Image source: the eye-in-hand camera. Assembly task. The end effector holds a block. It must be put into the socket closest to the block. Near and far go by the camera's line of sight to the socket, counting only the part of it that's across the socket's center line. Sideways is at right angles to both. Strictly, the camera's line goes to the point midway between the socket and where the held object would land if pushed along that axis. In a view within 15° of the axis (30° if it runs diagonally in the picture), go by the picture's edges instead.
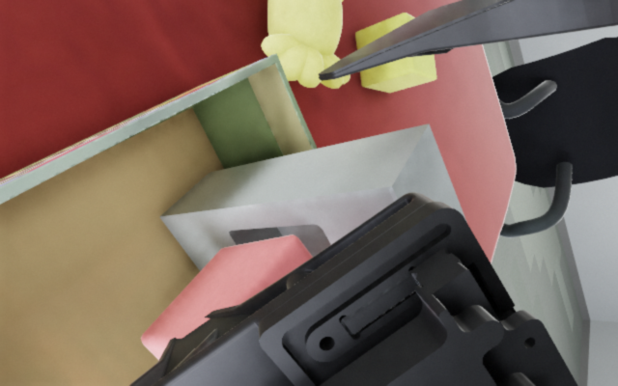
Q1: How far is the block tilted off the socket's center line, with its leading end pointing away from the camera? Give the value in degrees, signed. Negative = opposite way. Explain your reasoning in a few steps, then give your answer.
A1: Leading end at (292, 285)
10 mm back along its center line: (281, 300)
If it were straight, that would be at (281, 300)
The difference has a component of 0.4 px farther from the camera
At about 1.0 px/mm, that's 0.4 / 1.0 = 0.4 mm
Its back end leans asin(0.4 / 10) = 2° that way, so its leading end points closer to the camera
=> -2
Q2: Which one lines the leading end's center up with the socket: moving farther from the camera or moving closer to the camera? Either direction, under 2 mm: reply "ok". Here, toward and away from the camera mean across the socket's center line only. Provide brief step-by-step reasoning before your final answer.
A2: Leading end at (292, 285), socket at (298, 275)
Gap along the axis ≈ 7.4 mm
Pushed straight in, it lands at (299, 274)
Its miss has a component of 1.1 px closer to the camera
Scale that way ≈ 1.05 px/mm
Offset = 1.1 / 1.05 = 1.0 mm
=> ok
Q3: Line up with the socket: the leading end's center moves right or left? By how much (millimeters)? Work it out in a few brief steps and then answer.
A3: Leading end at (292, 285), socket at (298, 275)
Gap along the axis ≈ 7.4 mm
Pushed straight in, it lands at (299, 274)
Its miss has a component of 0.2 px right
Scale that way ≈ 1.98 px/mm
Offset = 0.2 / 1.98 = 0.1 mm
=> left, 0.1 mm
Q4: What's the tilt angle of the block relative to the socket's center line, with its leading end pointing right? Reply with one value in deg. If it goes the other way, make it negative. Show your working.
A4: Leading end at (292, 285)
10 mm back along its center line: (281, 300)
If it were straight, that would be at (281, 300)
The difference has a component of 0.5 px left
At about 2.09 px/mm, that's 0.5 / 2.09 = 0.2 mm
Its back end leans asin(0.2 / 10) = 1° that way, so its leading end points right
=> +1
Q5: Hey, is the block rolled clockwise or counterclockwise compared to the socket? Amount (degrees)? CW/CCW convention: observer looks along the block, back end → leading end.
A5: counterclockwise, 8 deg
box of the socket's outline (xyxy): [226, 223, 375, 323]
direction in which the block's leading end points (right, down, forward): [0.50, -0.60, 0.62]
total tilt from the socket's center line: 3 deg
